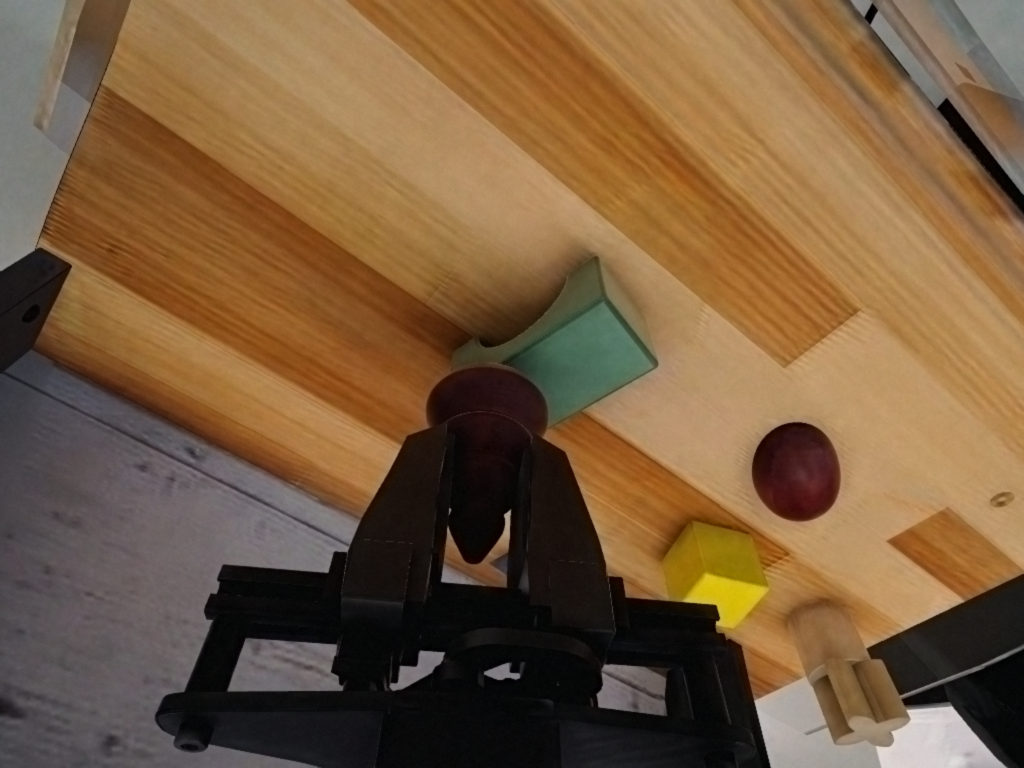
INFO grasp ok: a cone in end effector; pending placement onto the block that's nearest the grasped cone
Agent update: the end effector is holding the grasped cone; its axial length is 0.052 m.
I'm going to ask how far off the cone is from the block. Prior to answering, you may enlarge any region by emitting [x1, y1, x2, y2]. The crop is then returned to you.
[230, 160, 820, 750]
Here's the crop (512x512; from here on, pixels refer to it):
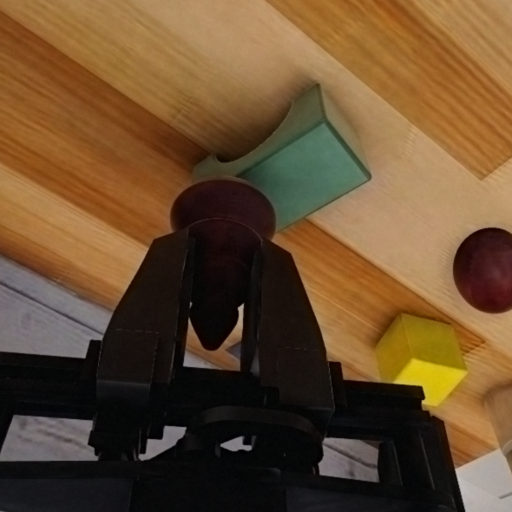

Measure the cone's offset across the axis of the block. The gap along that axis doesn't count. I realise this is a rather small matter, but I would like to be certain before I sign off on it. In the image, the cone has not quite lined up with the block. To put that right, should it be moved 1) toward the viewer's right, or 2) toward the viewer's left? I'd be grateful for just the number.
1

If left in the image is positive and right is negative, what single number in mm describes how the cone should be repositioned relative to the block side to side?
-17.4 mm

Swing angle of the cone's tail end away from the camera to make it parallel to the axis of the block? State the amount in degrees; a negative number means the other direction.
-7

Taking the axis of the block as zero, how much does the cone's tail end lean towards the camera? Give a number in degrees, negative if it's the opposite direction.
-7

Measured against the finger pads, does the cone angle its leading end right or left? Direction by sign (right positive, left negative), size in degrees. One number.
+2

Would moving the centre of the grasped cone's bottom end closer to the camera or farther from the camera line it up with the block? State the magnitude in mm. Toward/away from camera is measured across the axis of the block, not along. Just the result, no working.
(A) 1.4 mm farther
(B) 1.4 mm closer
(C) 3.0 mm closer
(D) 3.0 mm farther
D

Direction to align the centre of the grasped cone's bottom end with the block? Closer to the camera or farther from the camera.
Farther

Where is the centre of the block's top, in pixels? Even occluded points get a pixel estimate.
(276,195)

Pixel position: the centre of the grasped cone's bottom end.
(224,208)

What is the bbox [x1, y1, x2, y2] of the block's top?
[183, 117, 374, 259]

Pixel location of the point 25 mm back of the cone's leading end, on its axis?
(218,267)

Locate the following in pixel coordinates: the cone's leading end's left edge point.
(178,206)

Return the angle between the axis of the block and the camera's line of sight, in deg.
36

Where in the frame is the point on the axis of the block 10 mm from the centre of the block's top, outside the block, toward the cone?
(276,212)

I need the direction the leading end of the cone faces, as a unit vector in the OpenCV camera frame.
[0.04, -0.68, 0.73]

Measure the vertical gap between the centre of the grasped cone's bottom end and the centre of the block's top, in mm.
12.5
